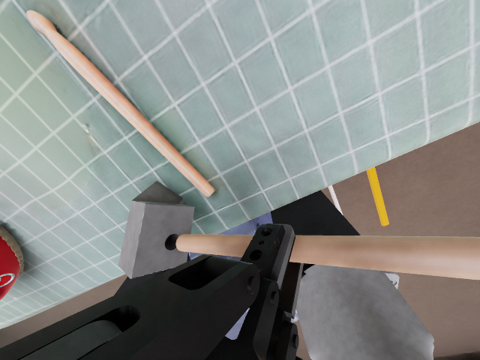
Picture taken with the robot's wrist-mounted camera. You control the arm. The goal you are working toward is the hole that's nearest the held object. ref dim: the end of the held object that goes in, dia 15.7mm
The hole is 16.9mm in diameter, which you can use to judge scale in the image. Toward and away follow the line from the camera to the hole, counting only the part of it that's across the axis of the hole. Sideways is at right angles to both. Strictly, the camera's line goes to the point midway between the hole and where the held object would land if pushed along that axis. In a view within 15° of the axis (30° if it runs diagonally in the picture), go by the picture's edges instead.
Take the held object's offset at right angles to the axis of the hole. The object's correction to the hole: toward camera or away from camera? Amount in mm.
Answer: Away from camera, 2.3 mm.
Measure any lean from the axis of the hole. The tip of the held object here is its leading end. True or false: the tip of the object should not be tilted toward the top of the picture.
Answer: False
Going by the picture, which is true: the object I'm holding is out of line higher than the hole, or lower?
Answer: higher
